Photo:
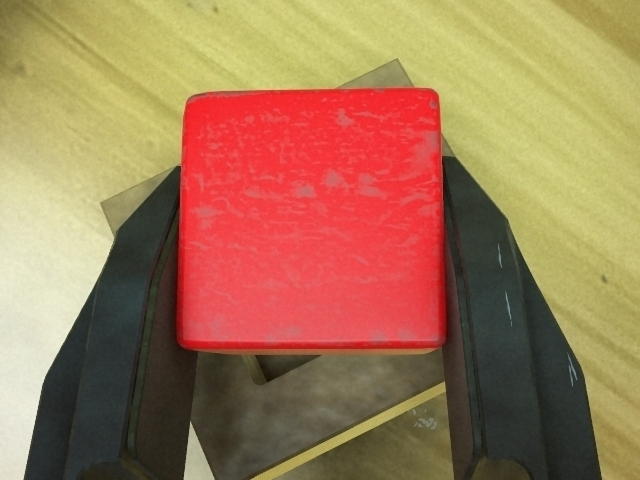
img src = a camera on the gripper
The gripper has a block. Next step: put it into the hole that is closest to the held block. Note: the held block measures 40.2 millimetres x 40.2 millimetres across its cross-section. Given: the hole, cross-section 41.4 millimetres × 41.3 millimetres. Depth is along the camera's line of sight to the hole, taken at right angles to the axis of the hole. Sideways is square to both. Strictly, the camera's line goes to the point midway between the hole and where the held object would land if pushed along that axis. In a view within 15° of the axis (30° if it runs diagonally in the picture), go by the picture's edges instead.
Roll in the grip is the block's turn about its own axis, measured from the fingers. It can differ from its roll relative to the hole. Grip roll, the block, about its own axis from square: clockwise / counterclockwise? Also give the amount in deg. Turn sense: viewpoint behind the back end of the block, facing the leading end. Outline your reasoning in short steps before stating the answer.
Across its leading end, its midline runs from (226, 255) to (425, 253)
Square in the fingers, that would run from (226, 256) to (425, 252)
So it's rolled about 1° clockwise
=> clockwise, 1°

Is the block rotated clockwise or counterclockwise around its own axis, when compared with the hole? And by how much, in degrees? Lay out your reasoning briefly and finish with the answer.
Across its leading end, its midline runs from (226, 255) to (425, 253)
Matched to the hole, that would run from (236, 299) to (413, 210)
So it's rolled about 26° clockwise
=> clockwise, 26°

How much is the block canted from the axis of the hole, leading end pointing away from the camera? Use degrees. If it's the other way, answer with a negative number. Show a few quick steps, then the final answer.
Leading end at (325, 254)
30 mm back along its center line: (314, 226)
If it were straight, that would be at (309, 208)
The difference has a component of 18.6 px toward the camera
At about 5.8 px/mm, that's 18.6 / 5.8 = 3.2 mm
Its back end leans asin(3.2 / 30) = 6° that way, so its leading end points away from the camera
=> 6

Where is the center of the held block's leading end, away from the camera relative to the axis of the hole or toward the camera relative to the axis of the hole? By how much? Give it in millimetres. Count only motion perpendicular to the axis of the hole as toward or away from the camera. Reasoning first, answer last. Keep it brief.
Leading end at (325, 254), hole at (303, 255)
Gap along the axis ≈ 6.6 mm
Pushed straight in, it lands at (328, 262)
Its miss has a component of 15.5 px toward the camera
Scale that way ≈ 4.56 px/mm
Offset = 15.5 / 4.56 = 3.4 mm
=> toward, 3.4 mm

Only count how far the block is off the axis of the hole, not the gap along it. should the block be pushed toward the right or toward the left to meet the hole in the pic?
toward the left

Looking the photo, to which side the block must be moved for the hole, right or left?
Left

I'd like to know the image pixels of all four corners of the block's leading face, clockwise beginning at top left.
(229, 160), (423, 156), (427, 354), (224, 354)

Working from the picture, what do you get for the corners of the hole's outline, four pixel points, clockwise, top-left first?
(178, 216), (347, 133), (437, 297), (256, 388)

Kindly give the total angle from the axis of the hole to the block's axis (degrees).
6°
